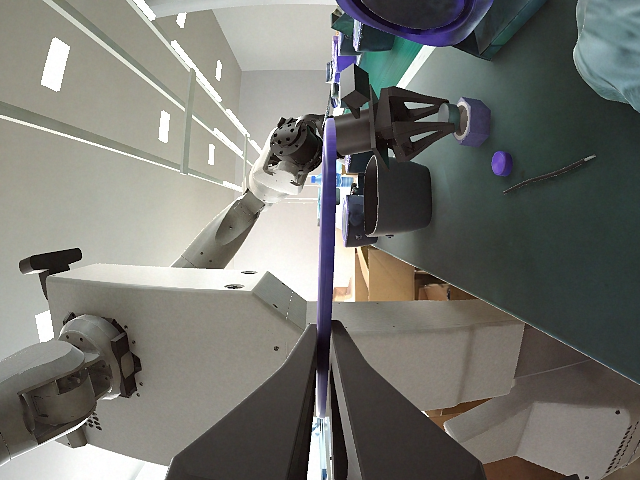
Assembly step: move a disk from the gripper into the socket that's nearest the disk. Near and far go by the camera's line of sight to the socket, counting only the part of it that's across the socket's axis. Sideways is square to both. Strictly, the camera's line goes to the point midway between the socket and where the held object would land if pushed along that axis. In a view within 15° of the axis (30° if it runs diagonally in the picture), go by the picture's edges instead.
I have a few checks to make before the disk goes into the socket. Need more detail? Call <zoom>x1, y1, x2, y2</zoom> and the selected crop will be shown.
<zoom>390, 80, 490, 180</zoom>
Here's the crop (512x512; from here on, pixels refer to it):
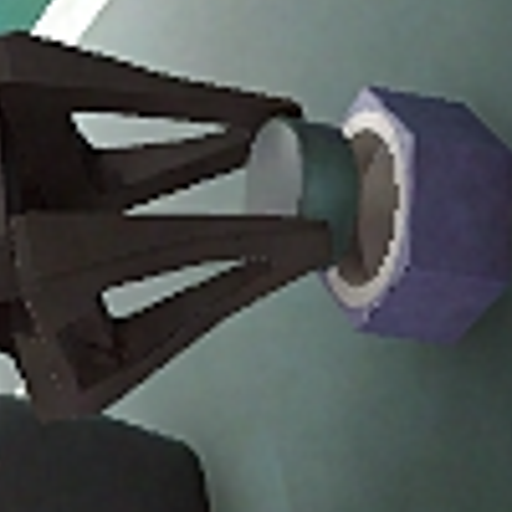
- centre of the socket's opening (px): (360, 207)
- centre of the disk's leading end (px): (325, 198)
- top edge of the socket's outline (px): (367, 128)
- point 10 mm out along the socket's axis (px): (324, 202)
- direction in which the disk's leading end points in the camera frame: [1.00, 0.02, 0.04]
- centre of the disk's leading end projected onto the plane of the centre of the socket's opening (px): (329, 199)
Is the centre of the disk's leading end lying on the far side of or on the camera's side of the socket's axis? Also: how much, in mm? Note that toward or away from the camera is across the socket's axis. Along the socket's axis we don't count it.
Unclear from this view: probably between 15 mm to the far side and 28 mm to the far side. A closer look or another angle would help.
